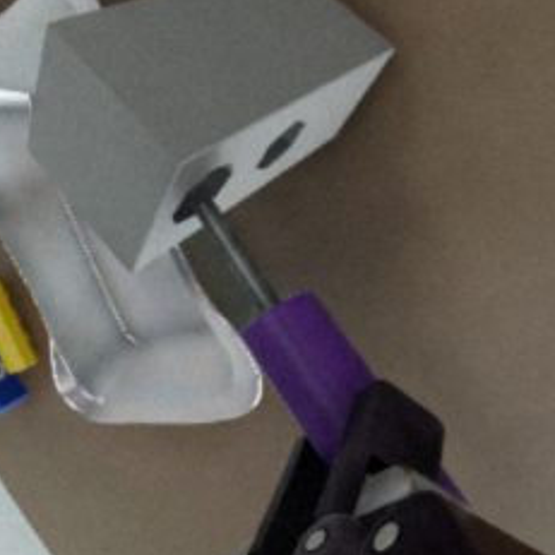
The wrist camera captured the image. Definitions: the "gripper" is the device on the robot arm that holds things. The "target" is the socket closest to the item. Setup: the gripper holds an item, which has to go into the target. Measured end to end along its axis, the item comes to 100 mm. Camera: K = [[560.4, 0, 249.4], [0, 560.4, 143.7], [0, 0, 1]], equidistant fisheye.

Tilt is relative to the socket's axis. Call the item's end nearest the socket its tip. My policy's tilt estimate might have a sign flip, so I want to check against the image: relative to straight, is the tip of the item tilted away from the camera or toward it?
The tip is tilted away from the camera.

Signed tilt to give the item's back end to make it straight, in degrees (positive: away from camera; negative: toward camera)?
+13°

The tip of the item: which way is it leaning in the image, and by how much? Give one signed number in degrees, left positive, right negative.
-10°

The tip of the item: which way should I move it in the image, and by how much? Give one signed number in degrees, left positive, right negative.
10°

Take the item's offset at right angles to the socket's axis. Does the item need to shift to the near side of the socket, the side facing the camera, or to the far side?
far

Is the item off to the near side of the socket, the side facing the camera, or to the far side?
near

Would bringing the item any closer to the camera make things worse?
Yes

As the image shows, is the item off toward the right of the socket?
No
